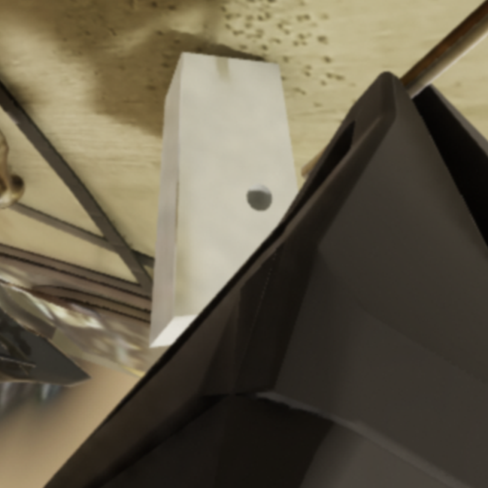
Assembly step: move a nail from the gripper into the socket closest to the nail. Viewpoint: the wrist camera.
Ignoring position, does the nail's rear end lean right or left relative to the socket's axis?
right

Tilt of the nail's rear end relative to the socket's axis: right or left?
right

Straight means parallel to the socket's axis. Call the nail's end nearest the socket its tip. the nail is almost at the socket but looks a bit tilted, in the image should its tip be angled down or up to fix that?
its tip should be angled down.

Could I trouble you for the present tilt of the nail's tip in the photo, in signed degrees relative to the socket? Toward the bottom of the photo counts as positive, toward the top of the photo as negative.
-3°

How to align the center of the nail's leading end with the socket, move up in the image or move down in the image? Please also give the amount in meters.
0.0058 m up

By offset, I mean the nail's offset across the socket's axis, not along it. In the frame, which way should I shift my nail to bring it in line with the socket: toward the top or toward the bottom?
top

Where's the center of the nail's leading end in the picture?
(307,174)

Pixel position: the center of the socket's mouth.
(259,197)

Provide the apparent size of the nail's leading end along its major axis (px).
20

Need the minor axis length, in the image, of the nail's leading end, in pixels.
16

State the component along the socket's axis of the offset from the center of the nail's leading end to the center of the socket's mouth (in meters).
0.0315

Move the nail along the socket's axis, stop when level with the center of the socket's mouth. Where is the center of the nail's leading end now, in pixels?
(270,216)
